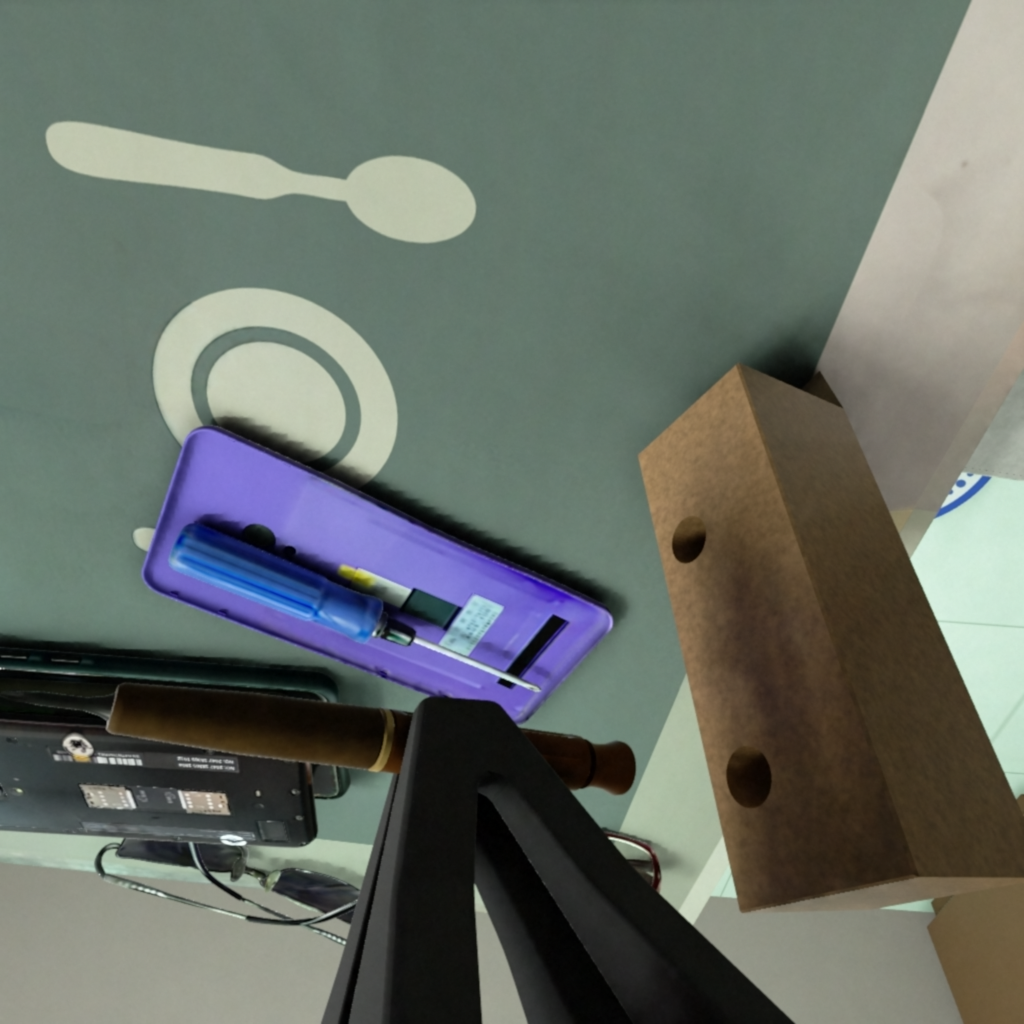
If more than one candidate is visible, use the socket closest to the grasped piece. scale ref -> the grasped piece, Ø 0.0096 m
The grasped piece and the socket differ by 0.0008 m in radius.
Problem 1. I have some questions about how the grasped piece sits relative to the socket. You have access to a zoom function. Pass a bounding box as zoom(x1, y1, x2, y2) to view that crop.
zoom(510, 600, 820, 910)
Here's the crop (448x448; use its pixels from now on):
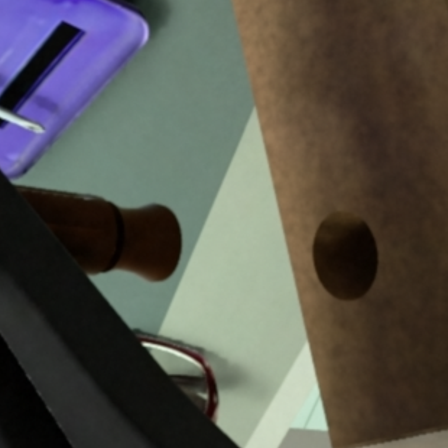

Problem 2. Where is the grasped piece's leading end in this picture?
x=161, y=243

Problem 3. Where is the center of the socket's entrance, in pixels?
x=344, y=255

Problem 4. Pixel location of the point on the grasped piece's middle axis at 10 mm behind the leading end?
x=97, y=235

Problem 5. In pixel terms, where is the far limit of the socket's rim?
x=312, y=252

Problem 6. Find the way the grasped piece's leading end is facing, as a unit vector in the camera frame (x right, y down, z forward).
[0.86, 0.25, 0.45]

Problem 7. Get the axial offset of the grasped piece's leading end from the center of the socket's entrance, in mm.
22.5

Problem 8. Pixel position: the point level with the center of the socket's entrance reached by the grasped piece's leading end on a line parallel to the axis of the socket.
x=291, y=254

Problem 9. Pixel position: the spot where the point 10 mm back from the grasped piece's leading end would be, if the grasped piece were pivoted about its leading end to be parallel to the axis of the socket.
x=96, y=237

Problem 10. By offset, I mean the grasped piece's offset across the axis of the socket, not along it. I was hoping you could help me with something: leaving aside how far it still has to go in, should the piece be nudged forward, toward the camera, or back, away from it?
forward

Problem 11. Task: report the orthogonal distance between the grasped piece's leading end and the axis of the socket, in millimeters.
9.4
